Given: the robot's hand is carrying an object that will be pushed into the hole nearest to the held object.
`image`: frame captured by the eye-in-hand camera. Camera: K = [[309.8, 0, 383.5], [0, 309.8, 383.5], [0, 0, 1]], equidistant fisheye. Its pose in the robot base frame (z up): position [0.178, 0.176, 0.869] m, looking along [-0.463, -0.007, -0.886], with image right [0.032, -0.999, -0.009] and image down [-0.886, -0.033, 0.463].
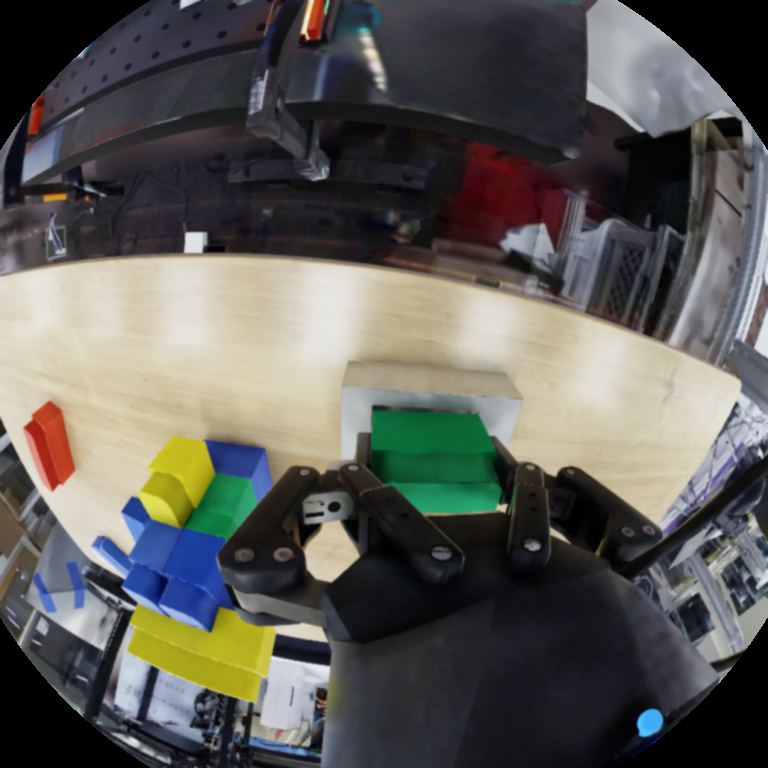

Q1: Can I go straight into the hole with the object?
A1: No. Tilt the object's tail end 3° further from the camera, pivoting on its leading end. Shift the object 1.8 mm further from the camera. Then push it straight in.
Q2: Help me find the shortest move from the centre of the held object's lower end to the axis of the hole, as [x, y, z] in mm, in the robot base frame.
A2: [-1.8, -0.2, 0.0]
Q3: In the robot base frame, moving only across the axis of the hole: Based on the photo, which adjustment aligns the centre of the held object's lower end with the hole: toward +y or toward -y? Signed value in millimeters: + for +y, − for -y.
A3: -0.2
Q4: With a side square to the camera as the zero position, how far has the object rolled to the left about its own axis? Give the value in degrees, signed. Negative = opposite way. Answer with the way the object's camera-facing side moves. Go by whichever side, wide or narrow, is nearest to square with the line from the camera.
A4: -15
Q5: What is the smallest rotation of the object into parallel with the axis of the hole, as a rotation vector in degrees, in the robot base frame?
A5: [0, -3, 0]
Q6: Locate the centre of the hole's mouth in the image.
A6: (423, 431)
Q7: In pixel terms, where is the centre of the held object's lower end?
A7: (424, 434)
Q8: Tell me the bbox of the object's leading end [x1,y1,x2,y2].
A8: [371, 409, 479, 455]
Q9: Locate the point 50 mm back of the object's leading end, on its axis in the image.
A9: (435, 492)
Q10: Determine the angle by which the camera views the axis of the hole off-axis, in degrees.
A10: 37°
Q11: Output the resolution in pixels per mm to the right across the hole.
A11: 1.6
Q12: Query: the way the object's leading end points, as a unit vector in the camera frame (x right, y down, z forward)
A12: [0.01, -0.42, 0.91]
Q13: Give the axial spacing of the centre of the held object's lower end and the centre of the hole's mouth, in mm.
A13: 5.6 mm
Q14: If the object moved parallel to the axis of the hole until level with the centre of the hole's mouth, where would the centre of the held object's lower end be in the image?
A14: (423, 429)
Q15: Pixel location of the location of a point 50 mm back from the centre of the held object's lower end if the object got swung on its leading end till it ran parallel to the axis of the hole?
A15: (434, 496)
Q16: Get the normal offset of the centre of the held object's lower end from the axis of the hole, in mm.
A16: 1.8 mm
